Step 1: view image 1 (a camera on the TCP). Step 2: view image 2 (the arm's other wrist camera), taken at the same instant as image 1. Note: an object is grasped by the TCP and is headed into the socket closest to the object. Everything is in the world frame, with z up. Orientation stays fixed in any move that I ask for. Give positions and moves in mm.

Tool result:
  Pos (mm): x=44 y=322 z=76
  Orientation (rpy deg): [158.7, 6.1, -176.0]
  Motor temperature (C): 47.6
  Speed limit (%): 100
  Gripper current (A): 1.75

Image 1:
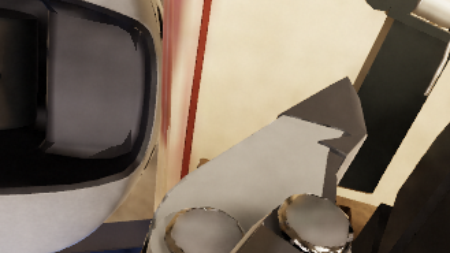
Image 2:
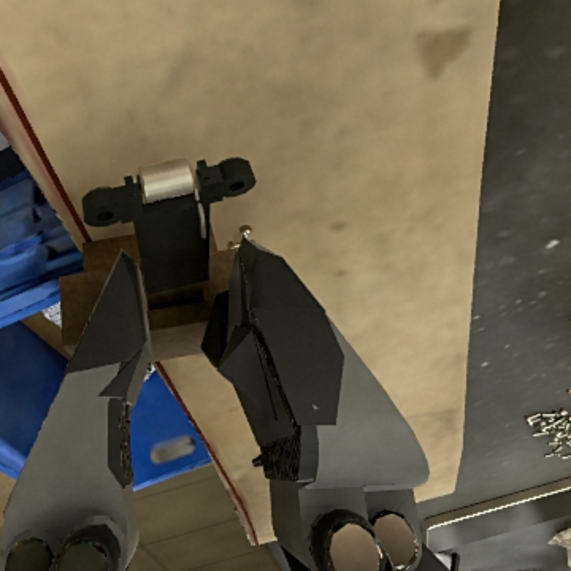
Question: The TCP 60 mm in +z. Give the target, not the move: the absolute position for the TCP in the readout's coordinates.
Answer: x=44 y=322 z=136
